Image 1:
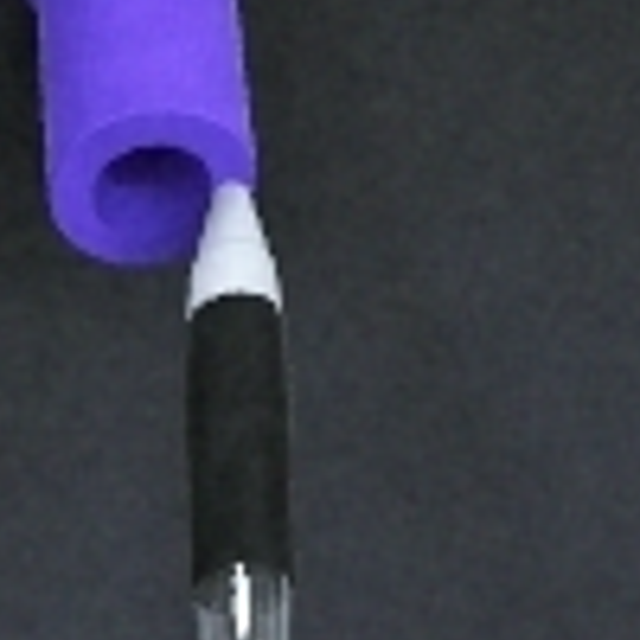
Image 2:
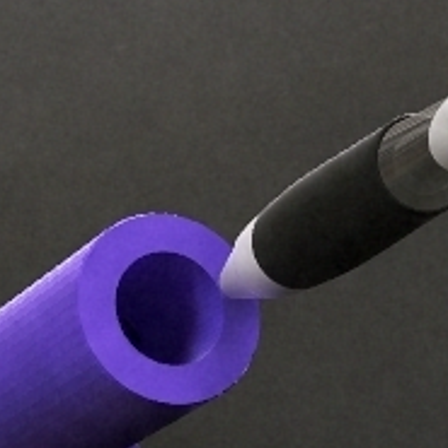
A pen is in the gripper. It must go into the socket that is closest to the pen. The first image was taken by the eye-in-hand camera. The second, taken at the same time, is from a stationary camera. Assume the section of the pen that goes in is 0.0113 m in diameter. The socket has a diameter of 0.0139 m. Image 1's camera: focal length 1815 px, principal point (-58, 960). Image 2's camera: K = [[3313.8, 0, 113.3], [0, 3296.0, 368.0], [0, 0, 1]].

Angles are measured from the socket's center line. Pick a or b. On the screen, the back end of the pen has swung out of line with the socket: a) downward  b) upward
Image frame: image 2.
a
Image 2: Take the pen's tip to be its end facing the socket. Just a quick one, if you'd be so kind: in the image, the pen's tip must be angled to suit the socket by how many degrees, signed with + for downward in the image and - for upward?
+2°
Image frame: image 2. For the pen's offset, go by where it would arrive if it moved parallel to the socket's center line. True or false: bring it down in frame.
True
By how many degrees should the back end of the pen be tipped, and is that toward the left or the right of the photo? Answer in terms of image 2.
3°, toward the right.
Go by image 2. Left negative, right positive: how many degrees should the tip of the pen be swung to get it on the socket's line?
-3°
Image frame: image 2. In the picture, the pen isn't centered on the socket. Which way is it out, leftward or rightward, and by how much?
Rightward, 8.2 mm
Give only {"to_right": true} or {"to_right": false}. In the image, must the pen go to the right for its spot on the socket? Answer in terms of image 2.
{"to_right": false}
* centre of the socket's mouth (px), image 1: (151, 191)
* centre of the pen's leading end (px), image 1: (230, 193)
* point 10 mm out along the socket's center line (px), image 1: (157, 260)
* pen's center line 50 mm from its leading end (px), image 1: (242, 565)
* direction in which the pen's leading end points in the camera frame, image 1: [0.03, -0.93, 0.35]
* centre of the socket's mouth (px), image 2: (170, 308)
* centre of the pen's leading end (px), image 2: (234, 282)
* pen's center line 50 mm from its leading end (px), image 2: (409, 172)
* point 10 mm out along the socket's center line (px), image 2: (204, 285)
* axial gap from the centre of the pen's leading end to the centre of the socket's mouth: 0.02 cm
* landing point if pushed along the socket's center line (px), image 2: (233, 283)
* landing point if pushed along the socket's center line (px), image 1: (230, 191)
